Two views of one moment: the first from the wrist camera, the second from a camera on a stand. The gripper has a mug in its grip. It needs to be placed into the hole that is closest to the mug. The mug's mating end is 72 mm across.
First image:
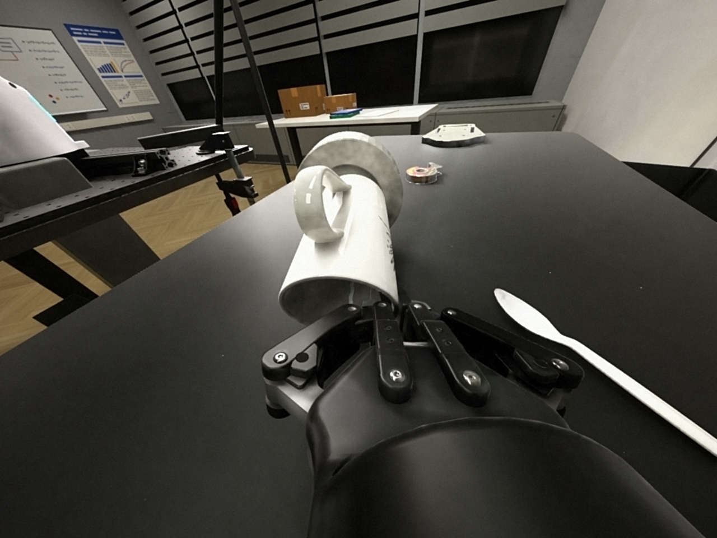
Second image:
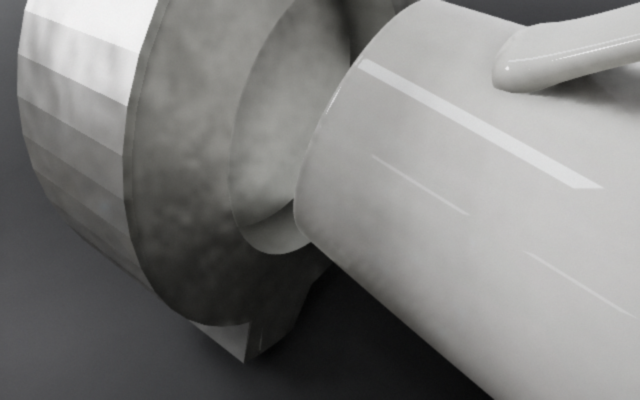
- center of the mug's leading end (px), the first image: [353, 204]
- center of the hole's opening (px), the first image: [348, 200]
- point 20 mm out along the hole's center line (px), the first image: [346, 208]
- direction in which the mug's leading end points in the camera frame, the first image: [0.07, -0.79, 0.61]
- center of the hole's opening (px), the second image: [330, 128]
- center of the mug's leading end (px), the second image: [373, 129]
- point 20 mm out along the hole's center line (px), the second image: [395, 152]
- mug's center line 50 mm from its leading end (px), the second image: [550, 231]
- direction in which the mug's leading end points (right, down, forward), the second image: [-0.78, -0.53, 0.33]
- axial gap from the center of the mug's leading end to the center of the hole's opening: 10 mm
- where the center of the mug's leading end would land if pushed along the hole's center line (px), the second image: [343, 118]
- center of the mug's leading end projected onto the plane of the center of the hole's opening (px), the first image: [354, 200]

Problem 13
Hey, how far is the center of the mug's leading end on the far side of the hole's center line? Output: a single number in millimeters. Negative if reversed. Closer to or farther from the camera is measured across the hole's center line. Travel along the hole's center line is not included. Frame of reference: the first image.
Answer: -2

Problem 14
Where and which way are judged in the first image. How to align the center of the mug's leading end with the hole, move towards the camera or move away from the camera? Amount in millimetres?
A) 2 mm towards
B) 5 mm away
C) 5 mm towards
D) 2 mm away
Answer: D

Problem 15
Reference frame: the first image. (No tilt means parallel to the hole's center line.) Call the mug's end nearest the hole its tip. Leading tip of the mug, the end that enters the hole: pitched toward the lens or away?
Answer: Toward the lens

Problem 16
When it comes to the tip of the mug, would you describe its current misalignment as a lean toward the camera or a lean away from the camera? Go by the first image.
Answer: Toward

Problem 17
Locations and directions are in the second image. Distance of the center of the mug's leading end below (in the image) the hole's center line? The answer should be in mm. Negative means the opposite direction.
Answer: -4

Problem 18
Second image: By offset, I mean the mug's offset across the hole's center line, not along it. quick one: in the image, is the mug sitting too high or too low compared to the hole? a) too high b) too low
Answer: a

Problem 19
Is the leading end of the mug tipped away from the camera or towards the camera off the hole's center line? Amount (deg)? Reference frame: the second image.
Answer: towards, 5°

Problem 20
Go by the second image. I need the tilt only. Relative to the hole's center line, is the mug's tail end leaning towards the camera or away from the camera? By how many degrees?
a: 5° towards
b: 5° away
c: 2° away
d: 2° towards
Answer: b
